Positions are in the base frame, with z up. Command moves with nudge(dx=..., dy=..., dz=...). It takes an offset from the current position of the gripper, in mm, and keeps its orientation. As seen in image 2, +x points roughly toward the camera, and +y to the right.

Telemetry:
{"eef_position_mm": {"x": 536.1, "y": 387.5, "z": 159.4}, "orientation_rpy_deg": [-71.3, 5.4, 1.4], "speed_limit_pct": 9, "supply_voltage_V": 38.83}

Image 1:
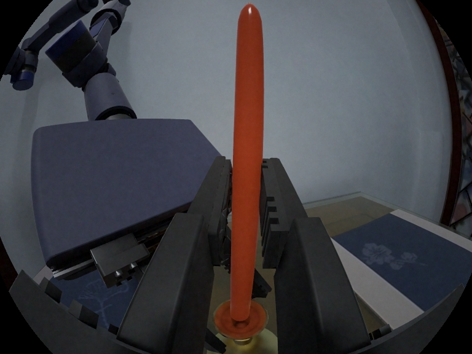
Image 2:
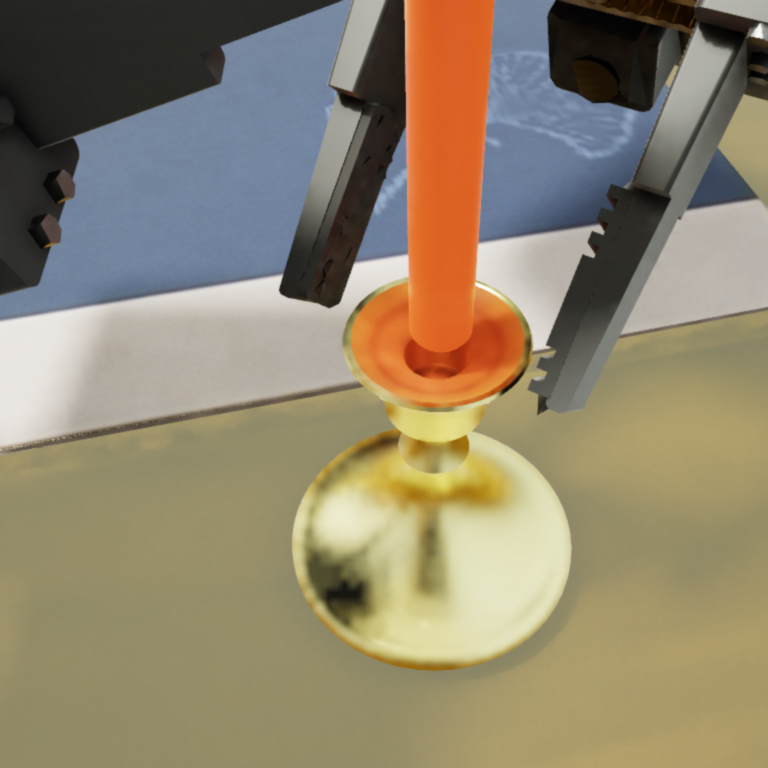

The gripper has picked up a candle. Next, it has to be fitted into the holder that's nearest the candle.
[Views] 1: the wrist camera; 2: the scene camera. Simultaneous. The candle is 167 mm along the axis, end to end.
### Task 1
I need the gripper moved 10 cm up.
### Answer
nudge(dx=0.0, dy=0.0, dz=100.0)
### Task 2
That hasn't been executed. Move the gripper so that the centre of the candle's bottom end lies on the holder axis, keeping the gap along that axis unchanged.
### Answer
nudge(dx=0.2, dy=-0.6, dz=0.0)
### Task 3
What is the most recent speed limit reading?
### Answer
9%
